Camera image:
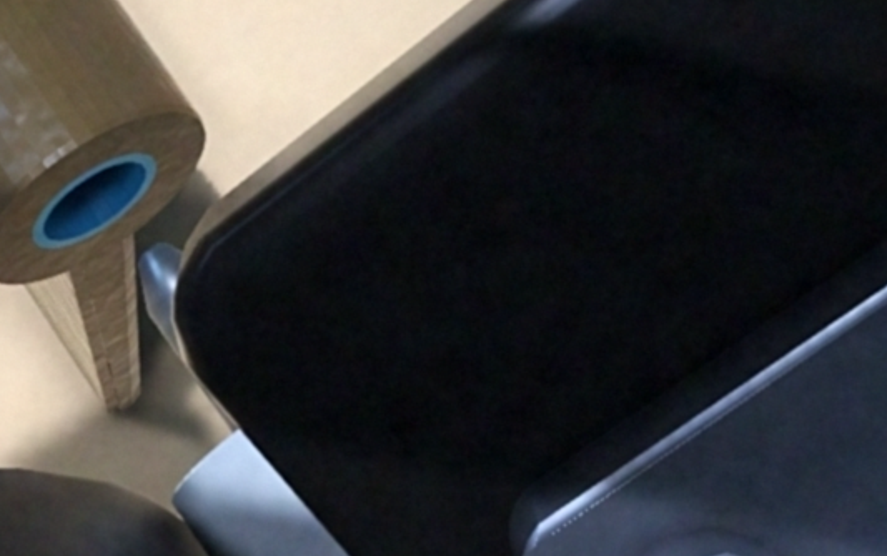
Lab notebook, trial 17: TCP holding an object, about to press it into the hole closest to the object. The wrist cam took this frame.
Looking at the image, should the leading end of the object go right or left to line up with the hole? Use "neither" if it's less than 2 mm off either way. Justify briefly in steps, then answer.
Leading end at (151, 251), hole at (94, 202)
Gap along the axis ≈ 6.2 mm
Pushed straight in, it lands at (109, 190)
Its miss has a component of 18.6 px right
Scale that way ≈ 12.49 px/mm
Offset = 18.6 / 12.49 = 1.5 mm
Final answer: neither

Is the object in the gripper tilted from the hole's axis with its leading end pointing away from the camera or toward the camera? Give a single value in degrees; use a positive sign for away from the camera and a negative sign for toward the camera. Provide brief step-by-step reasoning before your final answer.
Leading end at (151, 251)
10 mm back along its center line: (222, 352)
If it were straight, that would be at (219, 351)
The difference has a component of 2.3 px away from the camera
At about 3.53 px/mm, that's 2.3 / 3.53 = 0.7 mm
Its tail end leans asin(0.7 / 10) = 4° that way, so its leading end points toward the camera
Final answer: -4
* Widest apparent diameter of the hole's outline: 121 px
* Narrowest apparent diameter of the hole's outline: 47 px
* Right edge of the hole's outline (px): (144, 167)
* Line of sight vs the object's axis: 74 degrees
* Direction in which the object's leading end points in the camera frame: [-0.56, -0.81, 0.14]
